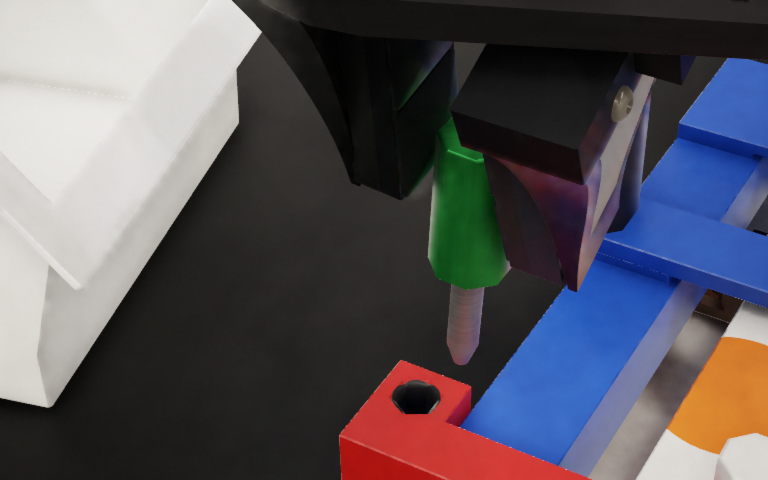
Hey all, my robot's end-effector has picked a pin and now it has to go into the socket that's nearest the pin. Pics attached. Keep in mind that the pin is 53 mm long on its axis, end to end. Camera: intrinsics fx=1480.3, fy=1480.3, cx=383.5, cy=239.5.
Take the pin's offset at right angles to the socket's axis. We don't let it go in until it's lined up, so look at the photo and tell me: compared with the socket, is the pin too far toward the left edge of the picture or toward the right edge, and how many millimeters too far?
Toward the right edge, 8.4 mm

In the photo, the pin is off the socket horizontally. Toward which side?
The right side

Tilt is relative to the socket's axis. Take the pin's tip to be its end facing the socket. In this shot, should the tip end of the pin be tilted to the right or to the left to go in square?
It should be tilted to the right.

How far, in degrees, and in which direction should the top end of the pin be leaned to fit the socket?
3° to the left

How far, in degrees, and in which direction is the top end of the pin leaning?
3° to the right

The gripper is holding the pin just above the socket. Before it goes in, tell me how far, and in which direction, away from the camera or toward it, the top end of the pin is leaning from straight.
2 degrees, toward the camera

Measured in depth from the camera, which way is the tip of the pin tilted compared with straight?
Away from the camera

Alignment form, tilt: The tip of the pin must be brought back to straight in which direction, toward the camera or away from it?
The tip must be brought back 2° toward the camera.
